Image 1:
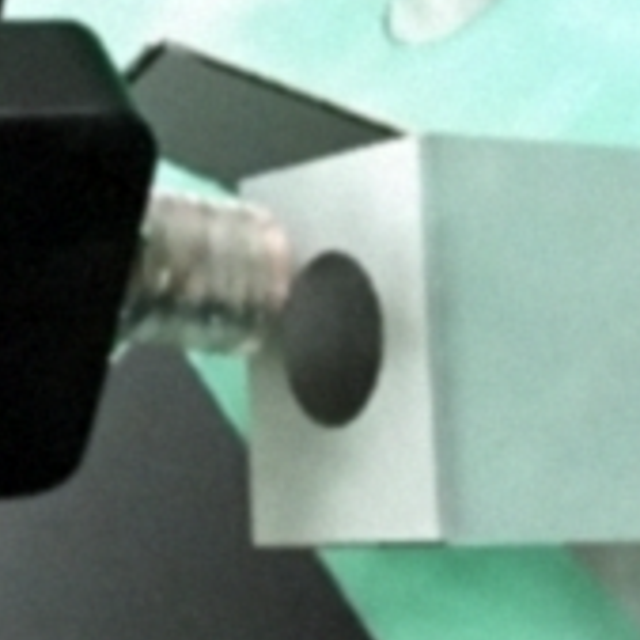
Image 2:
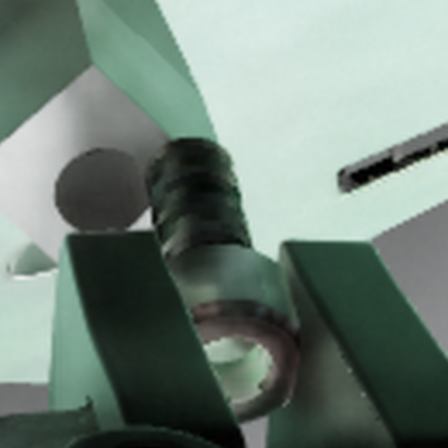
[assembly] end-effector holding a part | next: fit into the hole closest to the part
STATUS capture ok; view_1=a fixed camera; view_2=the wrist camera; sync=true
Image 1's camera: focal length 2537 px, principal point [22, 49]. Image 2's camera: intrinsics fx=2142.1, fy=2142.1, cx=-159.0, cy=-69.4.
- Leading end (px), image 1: [239, 280]
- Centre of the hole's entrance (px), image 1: [331, 339]
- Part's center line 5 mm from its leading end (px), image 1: [159, 267]
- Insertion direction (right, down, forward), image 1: [0.89, 0.07, 0.46]
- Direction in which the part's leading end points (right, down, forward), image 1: [0.82, 0.18, 0.54]
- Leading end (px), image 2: [189, 173]
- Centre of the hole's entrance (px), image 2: [103, 192]
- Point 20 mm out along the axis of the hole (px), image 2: [133, 323]
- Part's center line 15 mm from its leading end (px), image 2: [213, 291]
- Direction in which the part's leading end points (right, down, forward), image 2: [0.02, -0.51, 0.86]
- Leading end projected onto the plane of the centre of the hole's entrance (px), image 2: [188, 168]
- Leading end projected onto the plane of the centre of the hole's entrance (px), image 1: [253, 281]
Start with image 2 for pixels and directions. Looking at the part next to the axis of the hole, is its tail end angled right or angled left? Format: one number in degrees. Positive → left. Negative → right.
3.5
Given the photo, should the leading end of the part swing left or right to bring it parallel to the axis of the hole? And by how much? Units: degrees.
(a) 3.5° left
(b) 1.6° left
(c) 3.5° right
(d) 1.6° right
a
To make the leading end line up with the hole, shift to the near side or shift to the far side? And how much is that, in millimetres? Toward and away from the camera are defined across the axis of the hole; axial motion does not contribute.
0.1 mm to the far side
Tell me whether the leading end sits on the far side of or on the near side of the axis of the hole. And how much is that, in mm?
0.1 mm to the near side
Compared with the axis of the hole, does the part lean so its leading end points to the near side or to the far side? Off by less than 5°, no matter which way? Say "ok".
Near side
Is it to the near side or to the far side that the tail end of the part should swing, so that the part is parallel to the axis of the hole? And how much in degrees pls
7.5° to the near side
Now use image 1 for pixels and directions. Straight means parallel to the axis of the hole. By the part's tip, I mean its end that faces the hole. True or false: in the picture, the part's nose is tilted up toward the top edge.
False
